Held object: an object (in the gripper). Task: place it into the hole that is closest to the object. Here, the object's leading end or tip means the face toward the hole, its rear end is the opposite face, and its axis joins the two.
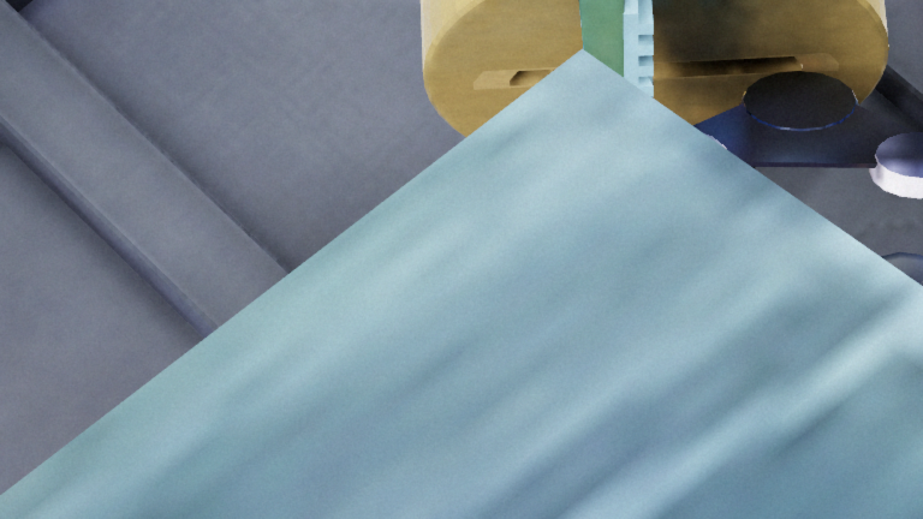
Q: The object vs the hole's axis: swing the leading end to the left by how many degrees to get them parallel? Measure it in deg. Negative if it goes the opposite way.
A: 3
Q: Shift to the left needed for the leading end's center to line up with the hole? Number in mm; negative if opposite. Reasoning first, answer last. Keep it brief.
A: Leading end at [799, 75], hole at [655, 71]
Gap along the axis ≈ 3.2 mm
Pushed straight in, it lands at [797, 56]
Its miss has a component of 142.6 px to the right
Scale that way ≈ 6.66 px/mm
Offset = 142.6 / 6.66 = 21.4 mm
Answer: 21.4
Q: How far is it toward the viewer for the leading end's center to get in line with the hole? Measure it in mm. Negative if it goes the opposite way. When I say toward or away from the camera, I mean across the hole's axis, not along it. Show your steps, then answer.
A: Leading end at [799, 75], hole at [655, 71]
Gap along the axis ≈ 3.2 mm
Pushed straight in, it lands at [797, 56]
Its miss has a component of 2.6 px toward the viewer
Scale that way ≈ 3.24 px/mm
Offset = 2.6 / 3.24 = 0.8 mm
Answer: -0.8
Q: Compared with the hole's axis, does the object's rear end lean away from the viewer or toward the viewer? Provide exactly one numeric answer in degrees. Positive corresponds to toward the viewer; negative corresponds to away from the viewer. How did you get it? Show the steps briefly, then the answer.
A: If it were straight, the object would be seen about 61° from end-on
It's seen about 32° from end-on
Its rear end leans 61 - 32 = 29° toward the viewer, so its leading end points away from the viewer
Answer: 29
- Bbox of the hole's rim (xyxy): [509, 55, 803, 86]
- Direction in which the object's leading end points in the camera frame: [0.08, -0.57, 0.82]
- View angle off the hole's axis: 61°
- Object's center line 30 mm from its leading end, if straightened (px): [815, 254]
